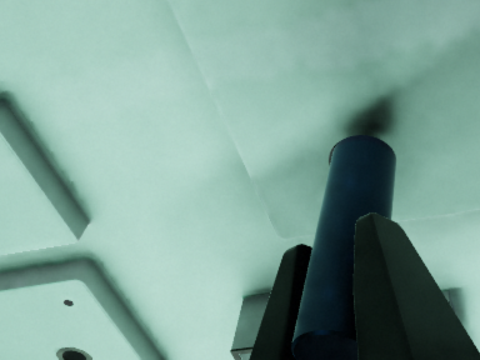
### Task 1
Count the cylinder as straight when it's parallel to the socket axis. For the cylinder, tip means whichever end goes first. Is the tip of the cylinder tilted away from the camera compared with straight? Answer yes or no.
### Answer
no
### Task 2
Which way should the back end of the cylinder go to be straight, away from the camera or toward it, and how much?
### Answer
Toward the camera, 4.8 degrees.
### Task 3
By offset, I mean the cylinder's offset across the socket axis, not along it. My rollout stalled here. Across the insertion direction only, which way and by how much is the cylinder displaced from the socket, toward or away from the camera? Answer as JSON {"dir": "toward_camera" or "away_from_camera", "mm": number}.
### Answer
{"dir": "toward_camera", "mm": 8}
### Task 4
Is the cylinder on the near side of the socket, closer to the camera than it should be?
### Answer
Yes
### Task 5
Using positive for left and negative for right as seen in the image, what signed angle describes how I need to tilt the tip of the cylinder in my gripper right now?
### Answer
4.4°
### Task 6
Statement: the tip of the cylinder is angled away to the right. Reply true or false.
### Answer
true
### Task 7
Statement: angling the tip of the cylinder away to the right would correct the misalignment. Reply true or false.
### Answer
false
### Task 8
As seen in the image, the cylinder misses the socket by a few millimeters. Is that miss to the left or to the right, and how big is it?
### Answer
To the right, 1 mm
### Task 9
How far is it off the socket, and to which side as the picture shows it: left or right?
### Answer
1 mm to the right
